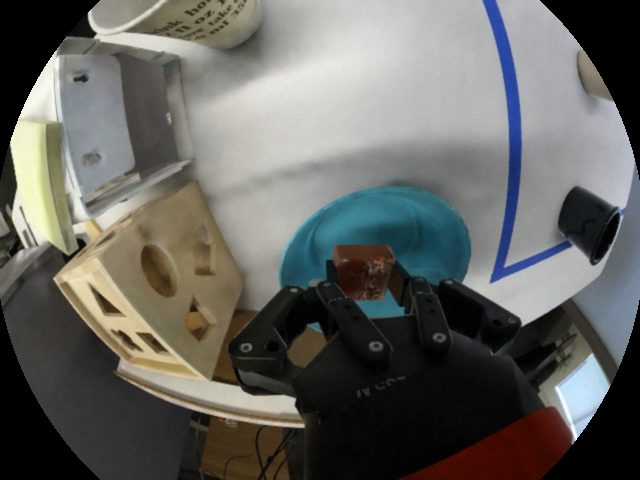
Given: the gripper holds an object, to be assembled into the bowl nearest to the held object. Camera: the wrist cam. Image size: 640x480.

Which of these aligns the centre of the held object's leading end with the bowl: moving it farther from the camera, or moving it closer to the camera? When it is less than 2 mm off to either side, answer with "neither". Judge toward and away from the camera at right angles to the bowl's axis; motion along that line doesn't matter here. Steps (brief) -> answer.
Leading end at (358, 268), bowl at (381, 283)
Gap along the axis ≈ 3.1 mm
Pushed straight in, it lands at (358, 265)
Its miss has a component of 23.5 px closer to the camera
Scale that way ≈ 0.88 px/mm
Offset = 23.5 / 0.88 = 26.7 mm
So: farther
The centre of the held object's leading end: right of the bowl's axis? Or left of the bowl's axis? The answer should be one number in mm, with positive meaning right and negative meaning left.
-14.8
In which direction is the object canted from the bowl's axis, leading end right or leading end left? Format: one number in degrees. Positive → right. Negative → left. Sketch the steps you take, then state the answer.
Leading end at (358, 268)
10 mm back along its center line: (360, 276)
If it were straight, that would be at (360, 276)
The difference has a component of 0.3 px right
At about 1.32 px/mm, that's 0.3 / 1.32 = 0.2 mm
Its back end leans asin(0.2 / 10) = 1° that way, so its leading end points left
So: -1
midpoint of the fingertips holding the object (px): (360, 269)
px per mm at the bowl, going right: 1.1
